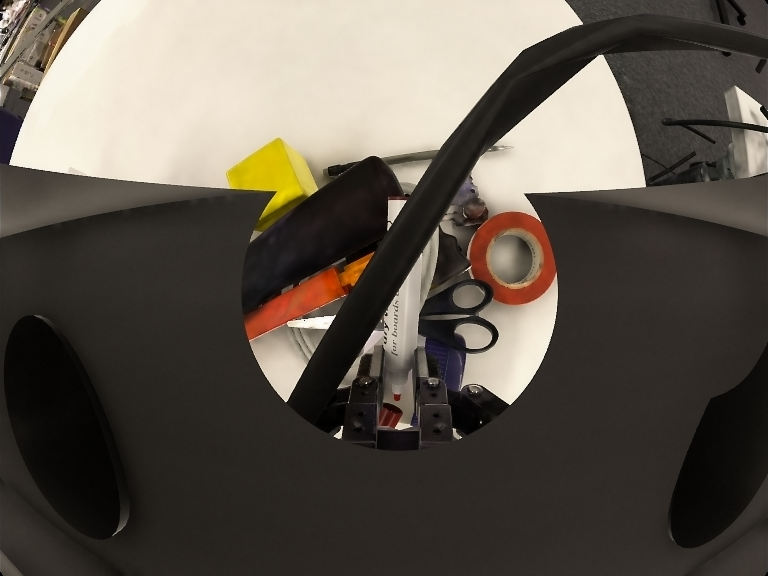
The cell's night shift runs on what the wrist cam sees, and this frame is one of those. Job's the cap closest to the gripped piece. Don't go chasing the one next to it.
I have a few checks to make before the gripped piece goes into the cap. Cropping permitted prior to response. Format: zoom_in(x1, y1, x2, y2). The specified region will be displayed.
zoom_in(350, 360, 450, 460)
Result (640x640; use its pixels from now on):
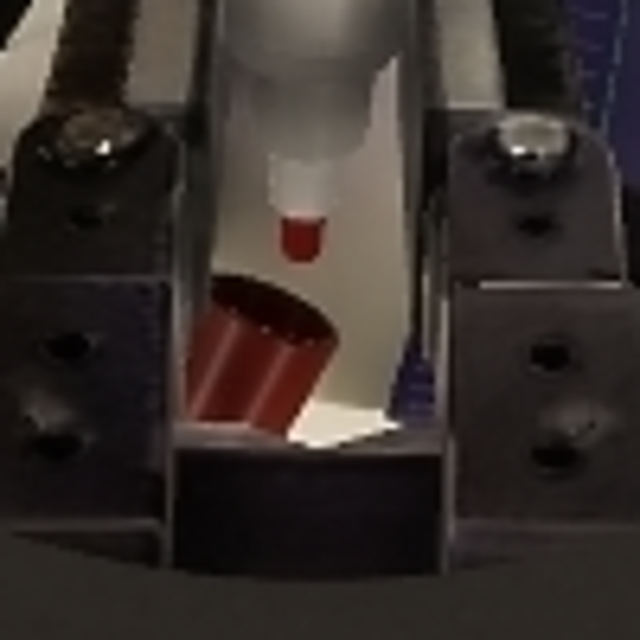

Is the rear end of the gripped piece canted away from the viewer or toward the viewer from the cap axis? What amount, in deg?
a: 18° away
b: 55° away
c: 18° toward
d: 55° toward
c

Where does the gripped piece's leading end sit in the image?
[300, 258]

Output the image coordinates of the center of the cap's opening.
[272, 308]

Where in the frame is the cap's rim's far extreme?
[281, 290]

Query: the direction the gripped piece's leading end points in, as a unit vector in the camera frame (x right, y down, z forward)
[-0.03, 0.97, 0.23]

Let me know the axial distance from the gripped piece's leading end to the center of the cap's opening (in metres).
0.006 m

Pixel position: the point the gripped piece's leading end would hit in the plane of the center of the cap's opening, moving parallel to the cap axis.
[273, 315]
